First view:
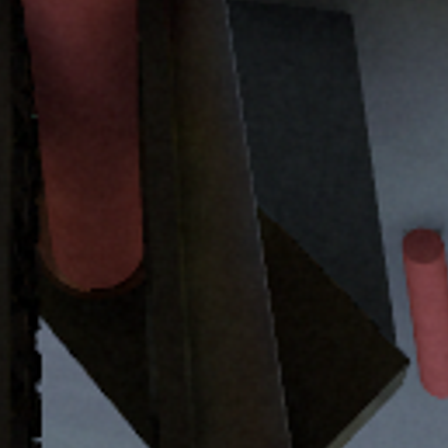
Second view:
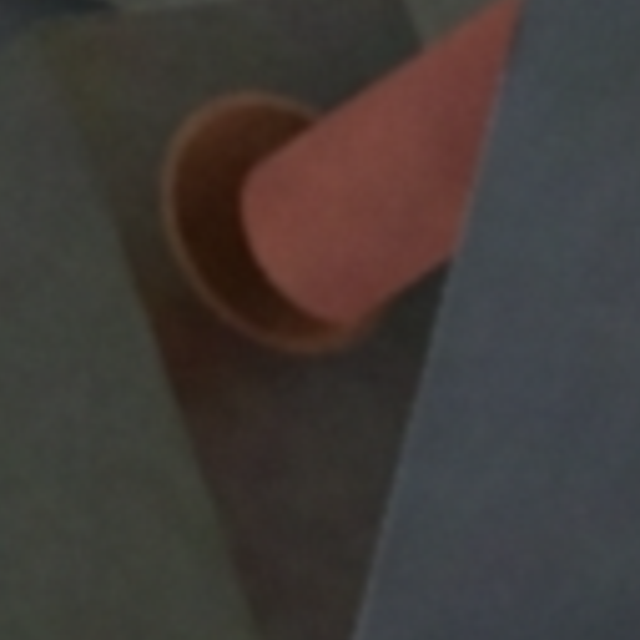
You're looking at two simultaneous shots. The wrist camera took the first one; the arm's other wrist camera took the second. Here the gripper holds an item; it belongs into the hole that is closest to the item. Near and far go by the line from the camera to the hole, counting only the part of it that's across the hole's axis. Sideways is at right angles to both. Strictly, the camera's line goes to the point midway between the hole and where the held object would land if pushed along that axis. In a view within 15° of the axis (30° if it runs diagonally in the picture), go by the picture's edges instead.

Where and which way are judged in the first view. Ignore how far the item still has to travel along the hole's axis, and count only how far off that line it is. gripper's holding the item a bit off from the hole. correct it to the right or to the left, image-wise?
to the left
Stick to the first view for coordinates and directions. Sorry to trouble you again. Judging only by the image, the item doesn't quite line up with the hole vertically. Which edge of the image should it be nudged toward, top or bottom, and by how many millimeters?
Top, 3 mm
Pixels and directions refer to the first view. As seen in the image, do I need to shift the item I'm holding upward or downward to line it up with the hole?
upward
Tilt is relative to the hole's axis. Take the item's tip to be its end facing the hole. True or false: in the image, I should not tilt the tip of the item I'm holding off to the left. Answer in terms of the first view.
True
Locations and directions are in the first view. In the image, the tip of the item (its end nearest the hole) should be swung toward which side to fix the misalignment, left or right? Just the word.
right
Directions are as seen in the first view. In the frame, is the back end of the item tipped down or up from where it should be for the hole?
up
